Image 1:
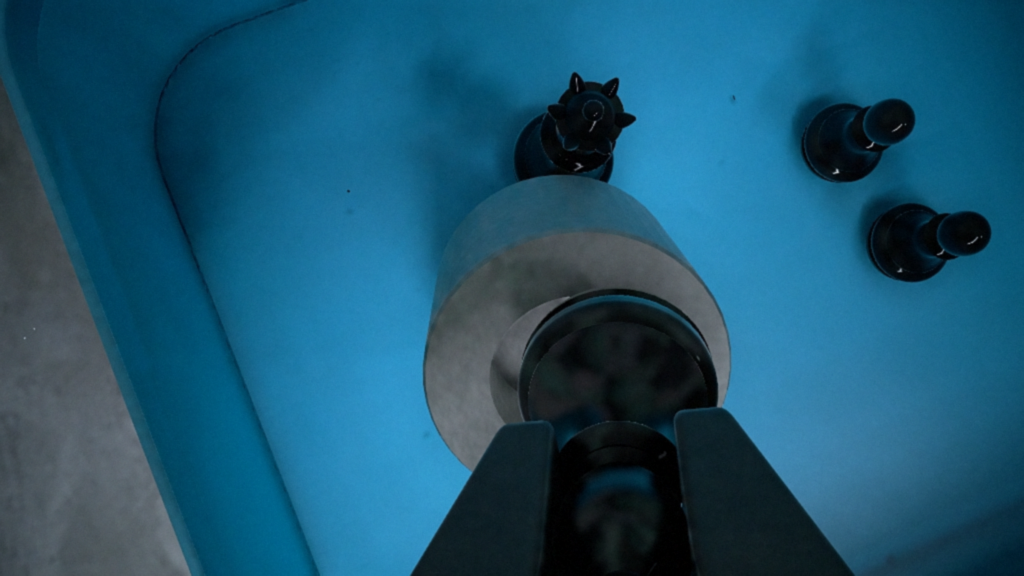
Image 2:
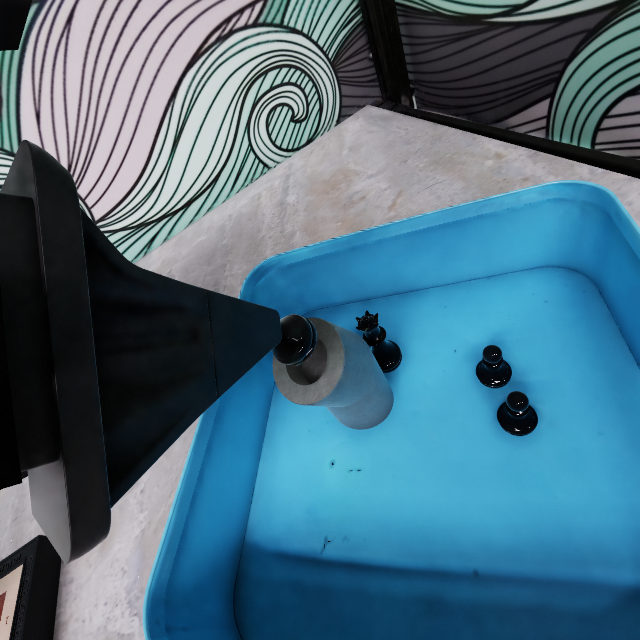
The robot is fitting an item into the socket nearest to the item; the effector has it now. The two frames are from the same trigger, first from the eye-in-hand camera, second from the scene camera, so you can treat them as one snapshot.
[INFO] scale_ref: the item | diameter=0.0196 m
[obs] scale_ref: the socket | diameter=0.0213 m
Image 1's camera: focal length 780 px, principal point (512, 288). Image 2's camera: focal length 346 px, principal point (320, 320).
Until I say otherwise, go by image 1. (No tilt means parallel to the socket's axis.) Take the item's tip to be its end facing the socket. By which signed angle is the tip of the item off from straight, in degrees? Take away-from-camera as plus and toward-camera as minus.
+3°

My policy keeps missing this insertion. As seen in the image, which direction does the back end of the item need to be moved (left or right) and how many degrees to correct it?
Right, 7 degrees

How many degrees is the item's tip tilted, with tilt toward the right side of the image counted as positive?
7°

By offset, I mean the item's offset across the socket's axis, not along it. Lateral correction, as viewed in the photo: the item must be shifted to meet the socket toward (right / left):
Left

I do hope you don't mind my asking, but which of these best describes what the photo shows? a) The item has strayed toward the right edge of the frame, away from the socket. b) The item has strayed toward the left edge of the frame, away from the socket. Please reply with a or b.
a

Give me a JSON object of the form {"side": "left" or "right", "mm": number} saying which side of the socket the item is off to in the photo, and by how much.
{"side": "right", "mm": 4}

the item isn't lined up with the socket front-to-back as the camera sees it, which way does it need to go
back, away from the camera

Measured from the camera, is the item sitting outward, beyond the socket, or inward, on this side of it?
Inward

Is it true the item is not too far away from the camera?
Yes
